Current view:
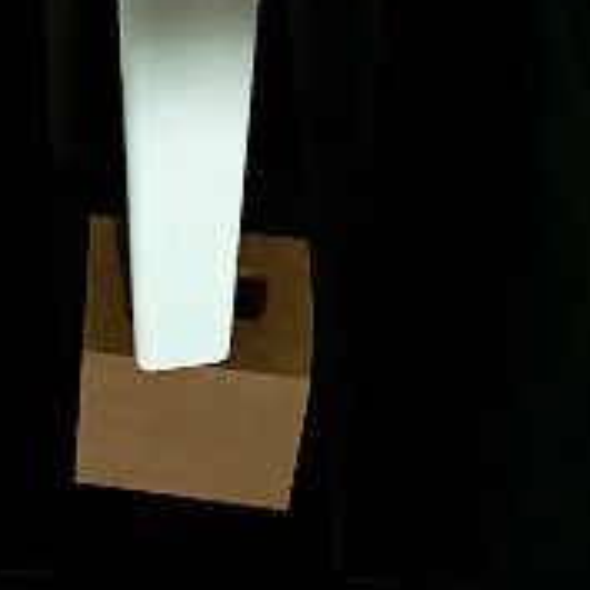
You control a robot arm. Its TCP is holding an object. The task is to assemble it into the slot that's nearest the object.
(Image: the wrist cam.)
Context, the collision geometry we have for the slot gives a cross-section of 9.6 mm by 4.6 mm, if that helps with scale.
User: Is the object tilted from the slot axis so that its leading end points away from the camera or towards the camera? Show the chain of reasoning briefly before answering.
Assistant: If it were straight, the object would be seen about 22° from end-on
It's seen about 17° from end-on
Its rear end leans 22 - 17 = 5° towards the camera, so its leading end points away from the camera
Answer: Away
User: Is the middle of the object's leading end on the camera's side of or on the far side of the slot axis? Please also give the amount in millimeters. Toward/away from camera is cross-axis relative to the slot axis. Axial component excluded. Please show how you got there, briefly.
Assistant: Leading end at (182, 347), slot at (214, 290)
Gap along the axis ≈ 2.4 mm
Pushed straight in, it lands at (181, 359)
Its miss has a component of 72.3 px towards the camera
Scale that way ≈ 11.8 px/mm
Offset = 72.3 / 11.8 = 6.1 mm
Answer: Camera's side, 6.1 mm
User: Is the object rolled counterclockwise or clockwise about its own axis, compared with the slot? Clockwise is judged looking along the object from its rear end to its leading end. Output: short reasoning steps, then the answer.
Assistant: Across its leading end, its midline runs from (135, 354) to (229, 341)
Matched to the slot, that would run from (135, 341) to (229, 353)
So it's rolled about 14° counterclockwise
Answer: Counterclockwise
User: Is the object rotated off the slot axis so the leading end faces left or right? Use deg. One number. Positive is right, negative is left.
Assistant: 1
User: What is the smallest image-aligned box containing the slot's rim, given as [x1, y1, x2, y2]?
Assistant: [159, 260, 268, 320]
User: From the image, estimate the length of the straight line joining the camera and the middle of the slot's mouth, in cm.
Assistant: 16.0 cm
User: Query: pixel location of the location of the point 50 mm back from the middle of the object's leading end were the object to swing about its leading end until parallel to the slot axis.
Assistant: (200, 22)
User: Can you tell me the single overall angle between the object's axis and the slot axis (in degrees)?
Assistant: 5°
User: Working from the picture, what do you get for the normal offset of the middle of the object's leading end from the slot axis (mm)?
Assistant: 6.6 mm
